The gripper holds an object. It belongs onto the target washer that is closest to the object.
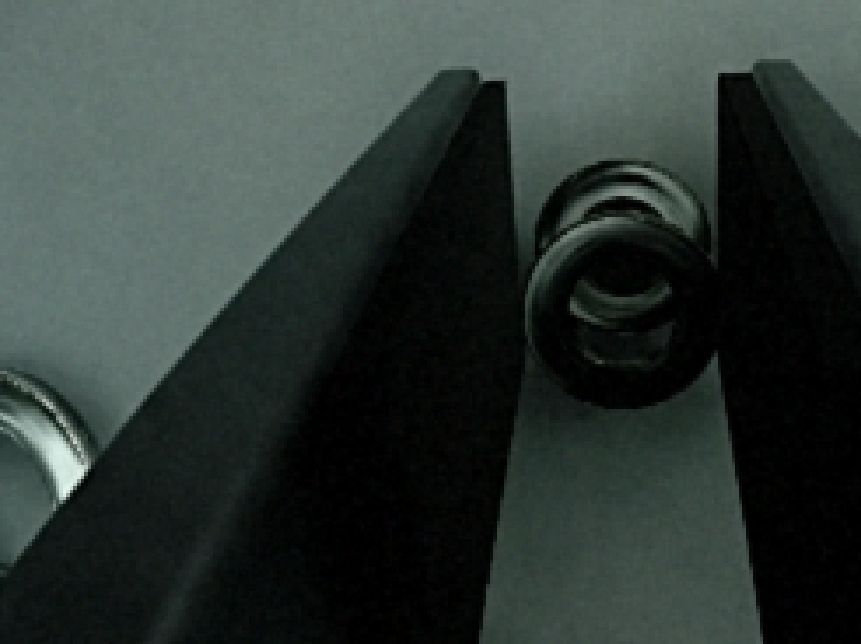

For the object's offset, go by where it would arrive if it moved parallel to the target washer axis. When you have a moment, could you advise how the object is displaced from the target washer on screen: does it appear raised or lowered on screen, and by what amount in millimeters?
Lowered, 6.3 mm

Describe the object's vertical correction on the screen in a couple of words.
Move it up
